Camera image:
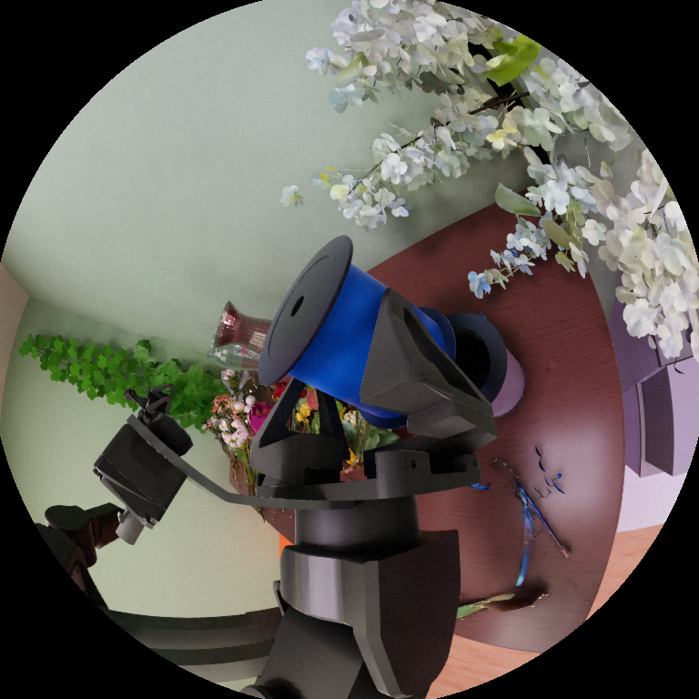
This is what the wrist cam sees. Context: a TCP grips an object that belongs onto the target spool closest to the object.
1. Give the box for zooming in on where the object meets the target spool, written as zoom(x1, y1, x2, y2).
zoom(200, 260, 540, 600)
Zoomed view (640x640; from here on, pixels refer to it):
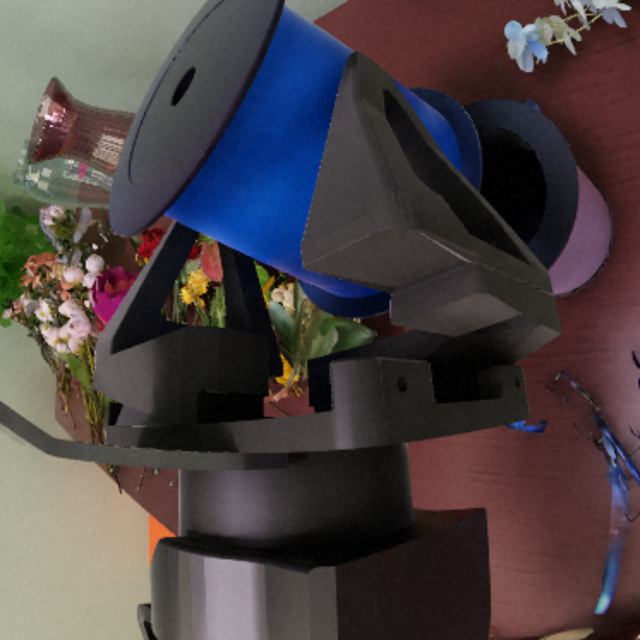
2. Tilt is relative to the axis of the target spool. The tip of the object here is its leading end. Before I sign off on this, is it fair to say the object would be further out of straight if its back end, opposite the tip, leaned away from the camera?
Yes
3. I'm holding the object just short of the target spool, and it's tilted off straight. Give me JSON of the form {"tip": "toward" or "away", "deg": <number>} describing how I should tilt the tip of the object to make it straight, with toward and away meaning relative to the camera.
{"tip": "away", "deg": 8}
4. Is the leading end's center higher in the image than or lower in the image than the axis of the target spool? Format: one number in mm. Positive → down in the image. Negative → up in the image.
14.5
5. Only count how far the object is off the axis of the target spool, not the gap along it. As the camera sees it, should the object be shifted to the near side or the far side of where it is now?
the near side
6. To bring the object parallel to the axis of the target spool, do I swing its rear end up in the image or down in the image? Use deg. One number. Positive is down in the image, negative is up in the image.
9
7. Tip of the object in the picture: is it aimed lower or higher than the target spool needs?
lower
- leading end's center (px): (375, 196)
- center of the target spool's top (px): (478, 197)
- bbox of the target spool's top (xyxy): [395, 98, 576, 303]
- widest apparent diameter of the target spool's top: 209 px
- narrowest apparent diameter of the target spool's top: 178 px
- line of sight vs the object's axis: 49 degrees
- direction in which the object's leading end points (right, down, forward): [0.77, 0.42, 0.48]
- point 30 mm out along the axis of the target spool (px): (441, 180)
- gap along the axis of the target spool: 34.7 mm
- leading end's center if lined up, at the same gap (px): (434, 177)
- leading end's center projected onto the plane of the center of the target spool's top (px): (423, 212)
